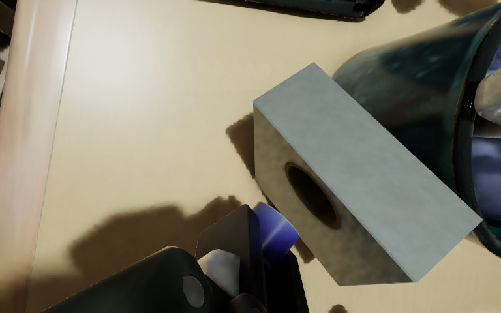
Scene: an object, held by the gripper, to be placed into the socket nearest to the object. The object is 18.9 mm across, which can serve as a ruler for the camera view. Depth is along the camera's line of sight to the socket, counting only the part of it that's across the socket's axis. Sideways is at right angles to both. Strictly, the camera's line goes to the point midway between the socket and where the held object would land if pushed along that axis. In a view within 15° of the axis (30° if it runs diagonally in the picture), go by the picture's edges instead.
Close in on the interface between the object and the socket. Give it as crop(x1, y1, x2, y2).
crop(240, 130, 360, 250)
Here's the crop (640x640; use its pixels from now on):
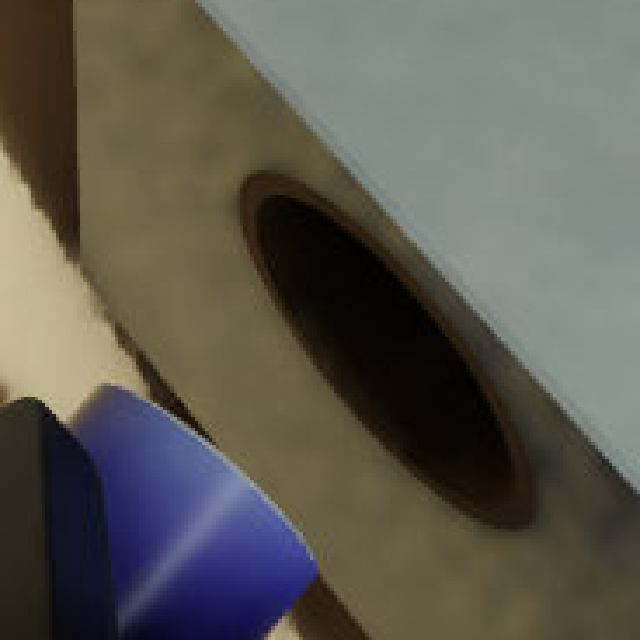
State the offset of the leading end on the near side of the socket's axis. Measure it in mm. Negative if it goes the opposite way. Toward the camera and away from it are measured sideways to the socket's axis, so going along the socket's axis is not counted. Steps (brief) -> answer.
Leading end at [207, 475], socket at [376, 350]
Gap along the axis ≈ 12.5 mm
Pushed straight in, it lands at [350, 365]
Its miss has a component of 29.4 px to the far side
Scale that way ≈ 4.44 px/mm
Offset = 29.4 / 4.44 = 6.6 mm
So: -6.6
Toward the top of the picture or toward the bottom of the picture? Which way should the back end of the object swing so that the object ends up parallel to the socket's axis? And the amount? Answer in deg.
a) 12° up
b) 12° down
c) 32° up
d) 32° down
a
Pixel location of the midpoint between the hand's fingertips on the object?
[41, 612]
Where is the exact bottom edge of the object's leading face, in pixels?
[317, 572]
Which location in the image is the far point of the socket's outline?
[335, 382]
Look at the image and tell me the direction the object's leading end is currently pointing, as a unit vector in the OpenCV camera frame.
[0.66, -0.70, 0.28]
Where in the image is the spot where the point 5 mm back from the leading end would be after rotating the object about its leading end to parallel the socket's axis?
[148, 520]
